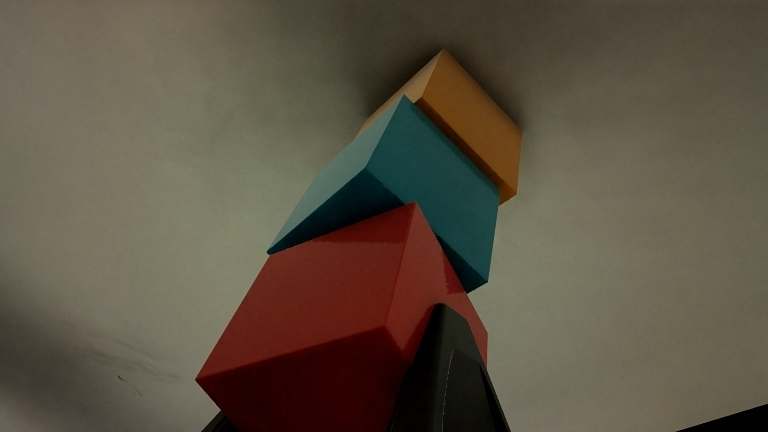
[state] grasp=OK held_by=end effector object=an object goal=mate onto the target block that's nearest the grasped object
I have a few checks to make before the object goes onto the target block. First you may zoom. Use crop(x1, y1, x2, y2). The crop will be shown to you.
crop(280, 0, 670, 390)
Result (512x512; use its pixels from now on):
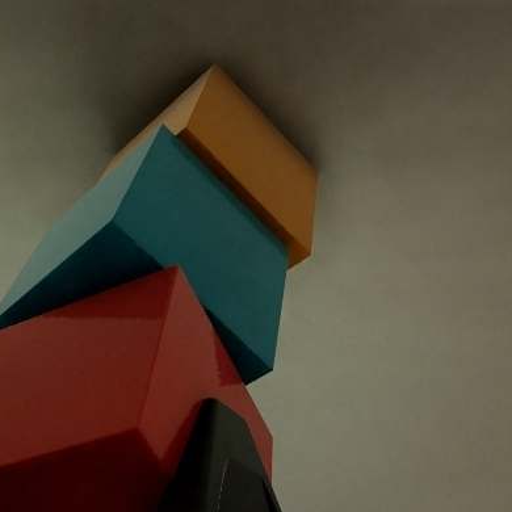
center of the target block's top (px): x=120, y=350
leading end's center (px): x=130, y=385
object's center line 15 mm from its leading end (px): x=113, y=442
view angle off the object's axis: 40.4°
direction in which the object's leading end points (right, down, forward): [0.17, -0.51, 0.84]
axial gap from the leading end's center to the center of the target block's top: 4.0 mm
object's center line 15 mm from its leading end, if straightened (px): x=108, y=446
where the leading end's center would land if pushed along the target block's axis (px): x=135, y=371
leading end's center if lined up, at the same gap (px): x=115, y=364
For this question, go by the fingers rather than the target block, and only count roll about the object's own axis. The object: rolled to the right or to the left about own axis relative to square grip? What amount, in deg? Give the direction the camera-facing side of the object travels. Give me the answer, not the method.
2.3° right
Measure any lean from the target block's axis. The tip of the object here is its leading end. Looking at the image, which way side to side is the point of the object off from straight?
Left
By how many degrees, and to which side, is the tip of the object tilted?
2.5° to the left
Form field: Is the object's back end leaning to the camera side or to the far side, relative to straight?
The back end leans 5.6° to the camera side.
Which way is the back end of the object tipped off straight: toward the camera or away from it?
The back end is tipped toward the camera.
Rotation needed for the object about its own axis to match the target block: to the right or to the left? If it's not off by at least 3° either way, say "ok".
left
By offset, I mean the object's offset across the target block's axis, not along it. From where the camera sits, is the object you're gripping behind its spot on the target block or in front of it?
Behind
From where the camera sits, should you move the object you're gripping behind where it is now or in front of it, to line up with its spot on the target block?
In front
